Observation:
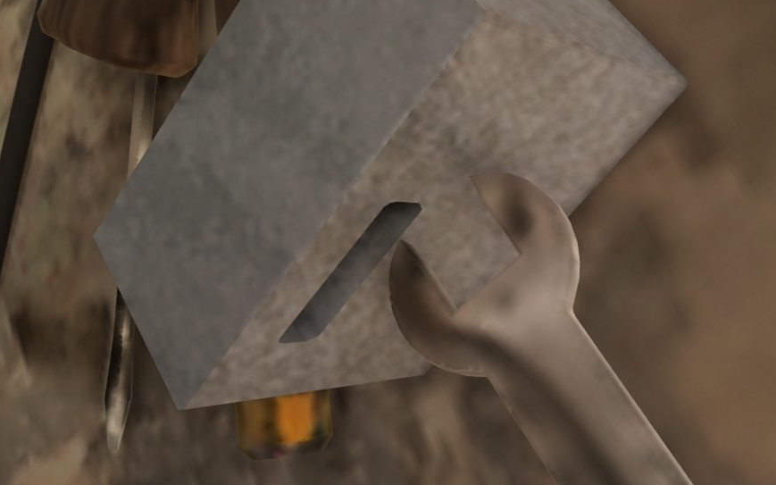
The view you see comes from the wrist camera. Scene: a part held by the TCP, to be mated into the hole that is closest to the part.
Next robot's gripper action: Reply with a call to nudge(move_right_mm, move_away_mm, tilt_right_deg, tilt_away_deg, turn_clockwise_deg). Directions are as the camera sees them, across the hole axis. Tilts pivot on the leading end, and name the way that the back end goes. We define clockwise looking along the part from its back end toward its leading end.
nudge(-17.4, 6.0, 1, 4, -16)
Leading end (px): (440, 211)
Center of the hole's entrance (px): (349, 275)
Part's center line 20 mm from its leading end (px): (508, 308)
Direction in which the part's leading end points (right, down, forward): [-0.50, -0.69, 0.52]
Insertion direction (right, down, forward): [-0.53, -0.71, 0.46]
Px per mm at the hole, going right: 6.3
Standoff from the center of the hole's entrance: 3 mm
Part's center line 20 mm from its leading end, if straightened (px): (513, 311)
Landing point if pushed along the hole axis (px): (430, 198)
